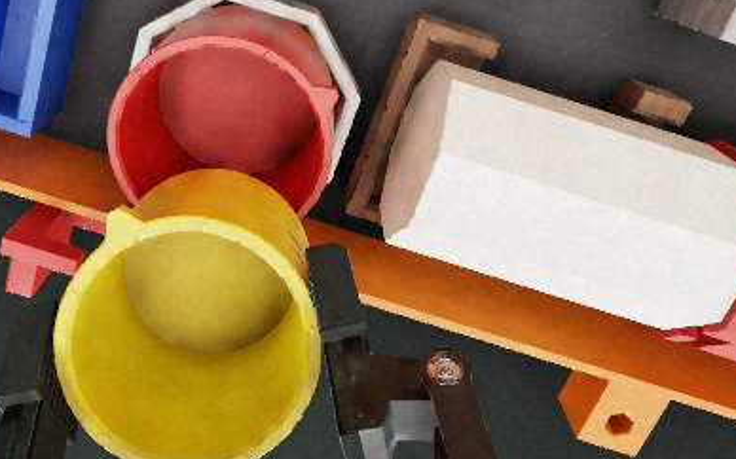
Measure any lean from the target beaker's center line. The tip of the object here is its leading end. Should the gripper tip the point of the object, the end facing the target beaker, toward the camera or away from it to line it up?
Toward the camera
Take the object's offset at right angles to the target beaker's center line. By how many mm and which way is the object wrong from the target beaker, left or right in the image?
8.8 mm right
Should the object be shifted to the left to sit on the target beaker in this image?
Yes
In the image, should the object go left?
Yes
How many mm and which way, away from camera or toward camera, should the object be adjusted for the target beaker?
26.7 mm toward the camera.
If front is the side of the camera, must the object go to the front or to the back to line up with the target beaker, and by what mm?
To the front, 26.7 mm.
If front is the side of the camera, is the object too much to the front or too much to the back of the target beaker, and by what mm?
Too much to the back, 26.7 mm.
